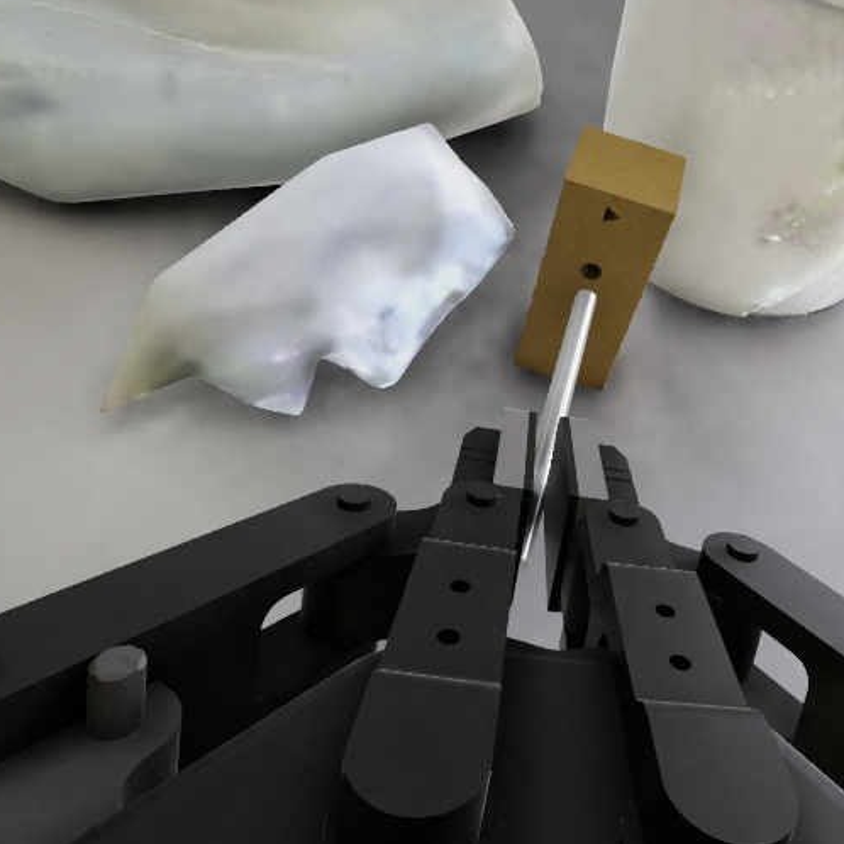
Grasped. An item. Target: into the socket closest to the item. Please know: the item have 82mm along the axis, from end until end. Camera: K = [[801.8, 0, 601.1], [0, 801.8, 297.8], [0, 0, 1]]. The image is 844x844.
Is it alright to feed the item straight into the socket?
Not yet. Move the item 1 mm left and 5 mm farther from the camera. Then slide it straight in.
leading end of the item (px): (586, 297)
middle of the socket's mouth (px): (590, 271)
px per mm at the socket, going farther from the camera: 2.5
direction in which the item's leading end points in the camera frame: [0.16, -0.65, 0.74]
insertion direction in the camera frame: [0.17, -0.67, 0.72]
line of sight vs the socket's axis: 42.0 degrees
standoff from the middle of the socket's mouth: 16 mm
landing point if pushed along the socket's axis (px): (596, 260)
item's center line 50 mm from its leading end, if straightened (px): (546, 442)
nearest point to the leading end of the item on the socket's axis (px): (580, 308)
